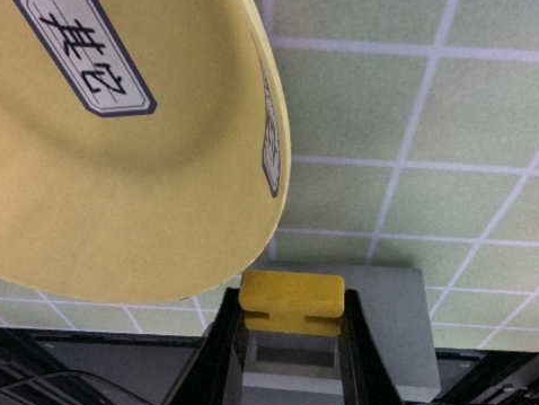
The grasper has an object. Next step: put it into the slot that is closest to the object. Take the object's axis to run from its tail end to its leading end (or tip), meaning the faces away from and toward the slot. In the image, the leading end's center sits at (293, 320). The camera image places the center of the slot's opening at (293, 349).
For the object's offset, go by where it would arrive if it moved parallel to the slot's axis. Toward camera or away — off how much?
1.8 mm away from the camera.

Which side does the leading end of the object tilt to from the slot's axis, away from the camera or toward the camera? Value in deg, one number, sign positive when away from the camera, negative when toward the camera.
-1.1

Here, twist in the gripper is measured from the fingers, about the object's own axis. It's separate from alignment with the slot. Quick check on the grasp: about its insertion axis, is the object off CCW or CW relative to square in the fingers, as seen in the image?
CW

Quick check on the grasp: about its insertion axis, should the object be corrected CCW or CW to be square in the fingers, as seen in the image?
CCW
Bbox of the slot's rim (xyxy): [249, 333, 336, 367]
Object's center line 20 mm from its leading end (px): (291, 289)
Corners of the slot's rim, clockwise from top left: (254, 333), (336, 339), (336, 367), (249, 360)
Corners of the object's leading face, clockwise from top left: (251, 303), (339, 310), (338, 337), (246, 329)
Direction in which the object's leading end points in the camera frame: [0.03, 0.64, 0.76]
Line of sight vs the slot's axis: 23.2°
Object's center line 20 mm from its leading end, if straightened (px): (291, 290)
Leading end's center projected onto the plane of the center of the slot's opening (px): (294, 345)
